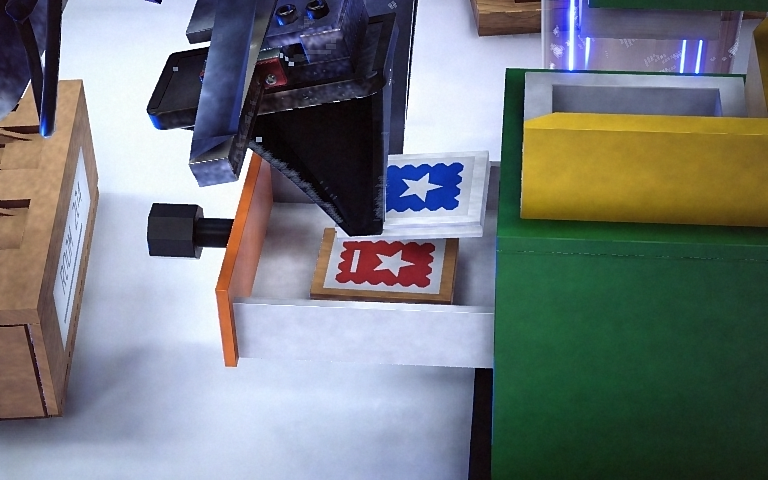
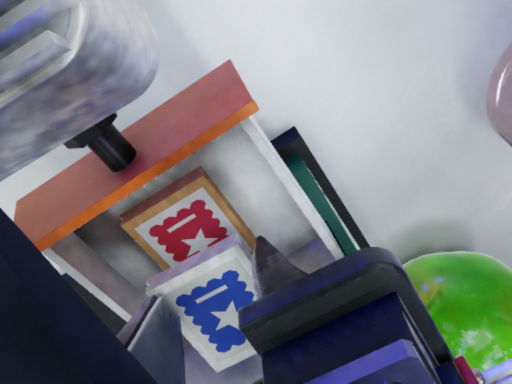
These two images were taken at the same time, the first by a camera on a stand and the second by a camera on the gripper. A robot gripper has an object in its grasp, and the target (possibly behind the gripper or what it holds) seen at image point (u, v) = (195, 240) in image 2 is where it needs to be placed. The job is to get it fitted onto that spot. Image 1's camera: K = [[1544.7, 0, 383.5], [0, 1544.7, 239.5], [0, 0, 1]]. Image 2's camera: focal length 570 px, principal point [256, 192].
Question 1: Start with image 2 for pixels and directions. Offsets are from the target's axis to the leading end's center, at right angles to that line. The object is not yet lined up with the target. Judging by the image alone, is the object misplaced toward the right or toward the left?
Toward the right

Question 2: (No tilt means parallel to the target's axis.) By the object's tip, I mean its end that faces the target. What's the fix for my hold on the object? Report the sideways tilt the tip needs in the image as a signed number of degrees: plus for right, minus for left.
-6°

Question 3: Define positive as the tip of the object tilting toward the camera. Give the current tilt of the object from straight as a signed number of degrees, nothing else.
-5

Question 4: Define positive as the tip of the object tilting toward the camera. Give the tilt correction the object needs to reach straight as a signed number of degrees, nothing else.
5

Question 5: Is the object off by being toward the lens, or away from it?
Away from the lens, 8 mm.

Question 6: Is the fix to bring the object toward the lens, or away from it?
Toward the lens, 8 mm.

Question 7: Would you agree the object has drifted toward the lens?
No
